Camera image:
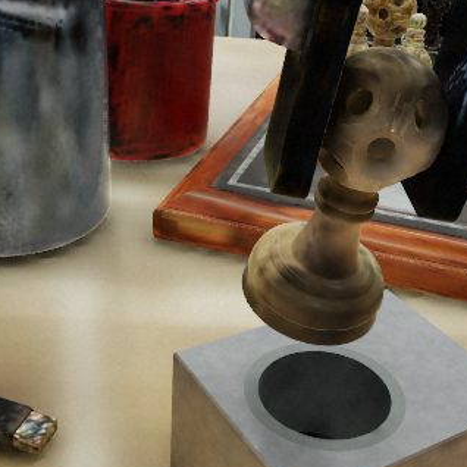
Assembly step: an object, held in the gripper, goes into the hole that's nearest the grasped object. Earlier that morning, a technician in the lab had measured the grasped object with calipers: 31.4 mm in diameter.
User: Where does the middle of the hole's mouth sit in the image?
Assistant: [324, 391]

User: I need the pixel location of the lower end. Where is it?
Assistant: [309, 294]

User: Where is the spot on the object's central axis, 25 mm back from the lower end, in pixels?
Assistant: [342, 207]

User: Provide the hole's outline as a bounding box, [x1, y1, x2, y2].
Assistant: [257, 351, 391, 439]

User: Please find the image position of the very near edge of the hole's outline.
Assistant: [318, 438]

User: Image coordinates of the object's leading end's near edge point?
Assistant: [298, 343]

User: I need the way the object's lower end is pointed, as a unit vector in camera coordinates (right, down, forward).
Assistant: [-0.22, 0.72, 0.66]

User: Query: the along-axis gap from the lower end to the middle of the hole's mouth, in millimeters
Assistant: 25.5

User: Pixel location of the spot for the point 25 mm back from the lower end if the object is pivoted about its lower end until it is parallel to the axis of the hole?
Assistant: [323, 193]

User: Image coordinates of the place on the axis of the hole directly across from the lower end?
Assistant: [339, 303]

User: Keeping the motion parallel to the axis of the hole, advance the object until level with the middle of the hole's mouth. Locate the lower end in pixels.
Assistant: [297, 382]

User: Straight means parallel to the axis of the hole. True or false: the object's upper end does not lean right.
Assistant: false

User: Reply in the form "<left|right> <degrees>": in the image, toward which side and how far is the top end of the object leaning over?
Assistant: right 10

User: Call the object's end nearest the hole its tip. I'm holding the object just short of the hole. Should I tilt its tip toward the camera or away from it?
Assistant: Toward the camera.

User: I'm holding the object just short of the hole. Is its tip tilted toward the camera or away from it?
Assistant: Away from the camera.

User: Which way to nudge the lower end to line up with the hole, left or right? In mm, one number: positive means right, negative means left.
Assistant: 6.8

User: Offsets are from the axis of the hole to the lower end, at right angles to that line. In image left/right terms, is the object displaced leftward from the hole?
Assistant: Yes

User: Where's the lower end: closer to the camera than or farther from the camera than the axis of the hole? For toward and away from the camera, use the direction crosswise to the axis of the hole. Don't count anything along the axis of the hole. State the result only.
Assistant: farther

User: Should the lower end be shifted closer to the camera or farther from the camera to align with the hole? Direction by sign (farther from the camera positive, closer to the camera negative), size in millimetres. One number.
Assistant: -1.9

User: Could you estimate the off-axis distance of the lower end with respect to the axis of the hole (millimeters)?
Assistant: 7.1
